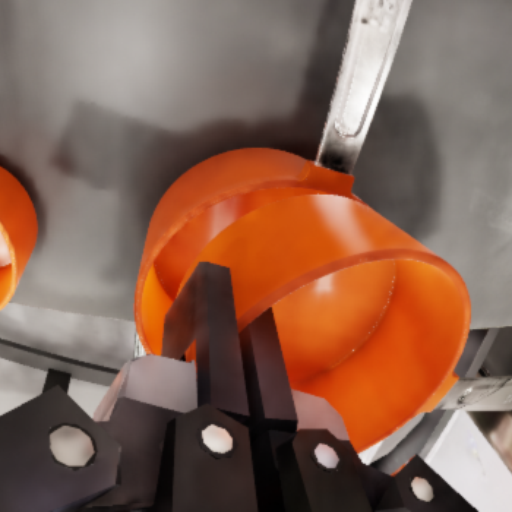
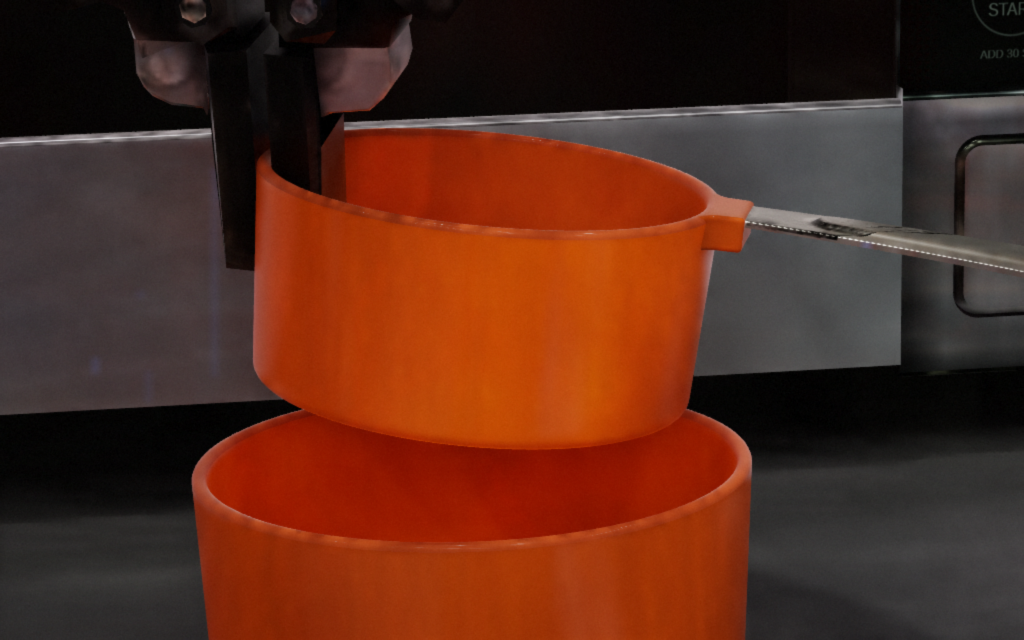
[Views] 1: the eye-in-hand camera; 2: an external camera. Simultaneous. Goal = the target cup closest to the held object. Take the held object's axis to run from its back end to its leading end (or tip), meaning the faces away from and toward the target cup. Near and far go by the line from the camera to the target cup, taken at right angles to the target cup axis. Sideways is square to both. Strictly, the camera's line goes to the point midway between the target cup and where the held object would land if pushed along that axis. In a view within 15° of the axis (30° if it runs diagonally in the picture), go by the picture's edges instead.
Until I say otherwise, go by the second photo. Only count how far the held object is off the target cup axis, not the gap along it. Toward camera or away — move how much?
9.9 mm toward the camera.
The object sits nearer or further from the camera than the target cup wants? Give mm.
Further, 9.9 mm.
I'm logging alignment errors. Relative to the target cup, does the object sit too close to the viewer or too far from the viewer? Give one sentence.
It sits too far from the viewer.
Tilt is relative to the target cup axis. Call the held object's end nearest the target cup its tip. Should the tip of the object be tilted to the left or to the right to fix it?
The tip should be tilted to the right.
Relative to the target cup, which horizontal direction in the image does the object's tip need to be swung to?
Right
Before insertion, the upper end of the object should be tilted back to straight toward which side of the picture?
Left
